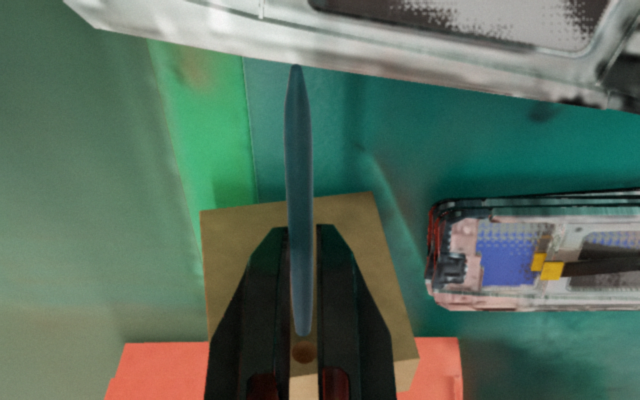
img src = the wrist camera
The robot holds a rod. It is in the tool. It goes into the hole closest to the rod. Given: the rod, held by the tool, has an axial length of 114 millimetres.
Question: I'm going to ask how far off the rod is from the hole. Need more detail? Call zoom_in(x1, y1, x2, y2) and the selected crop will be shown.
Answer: zoom_in(250, 290, 350, 390)
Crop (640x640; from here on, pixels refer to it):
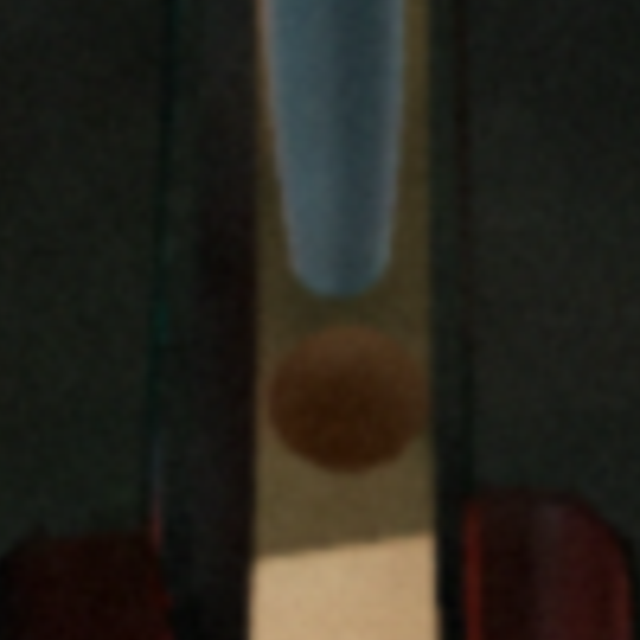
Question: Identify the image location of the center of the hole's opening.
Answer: (347, 398)
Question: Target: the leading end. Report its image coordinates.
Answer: (339, 263)
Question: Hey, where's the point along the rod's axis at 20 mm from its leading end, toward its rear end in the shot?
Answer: (334, 71)
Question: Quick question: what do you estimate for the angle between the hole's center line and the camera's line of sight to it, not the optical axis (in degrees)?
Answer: 25.0°
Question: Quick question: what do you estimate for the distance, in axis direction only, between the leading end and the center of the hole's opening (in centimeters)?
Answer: 0.3 cm
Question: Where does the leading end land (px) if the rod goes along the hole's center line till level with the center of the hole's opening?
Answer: (338, 286)
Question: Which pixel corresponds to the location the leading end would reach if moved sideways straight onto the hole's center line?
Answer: (348, 376)
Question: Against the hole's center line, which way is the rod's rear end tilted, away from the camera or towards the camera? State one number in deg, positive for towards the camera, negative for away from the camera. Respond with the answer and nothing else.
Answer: -1.1
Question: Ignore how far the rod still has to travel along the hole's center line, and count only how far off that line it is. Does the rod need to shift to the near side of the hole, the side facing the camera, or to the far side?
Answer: near
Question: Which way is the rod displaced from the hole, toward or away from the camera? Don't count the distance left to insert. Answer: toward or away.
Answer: away
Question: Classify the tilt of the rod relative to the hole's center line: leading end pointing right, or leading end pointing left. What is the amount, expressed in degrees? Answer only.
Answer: right, 1.5°
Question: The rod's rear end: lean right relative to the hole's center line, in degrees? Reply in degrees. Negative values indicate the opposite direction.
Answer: -1.5
